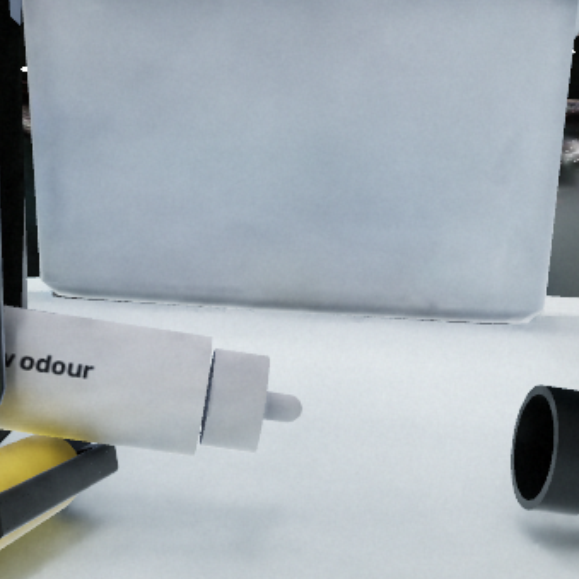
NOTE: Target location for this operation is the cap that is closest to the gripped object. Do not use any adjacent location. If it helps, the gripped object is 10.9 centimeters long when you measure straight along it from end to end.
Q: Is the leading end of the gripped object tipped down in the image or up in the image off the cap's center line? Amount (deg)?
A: 0°
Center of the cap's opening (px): (533, 446)
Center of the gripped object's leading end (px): (302, 410)
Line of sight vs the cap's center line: 69°
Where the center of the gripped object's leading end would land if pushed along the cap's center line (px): (531, 445)
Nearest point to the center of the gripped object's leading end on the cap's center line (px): (302, 412)
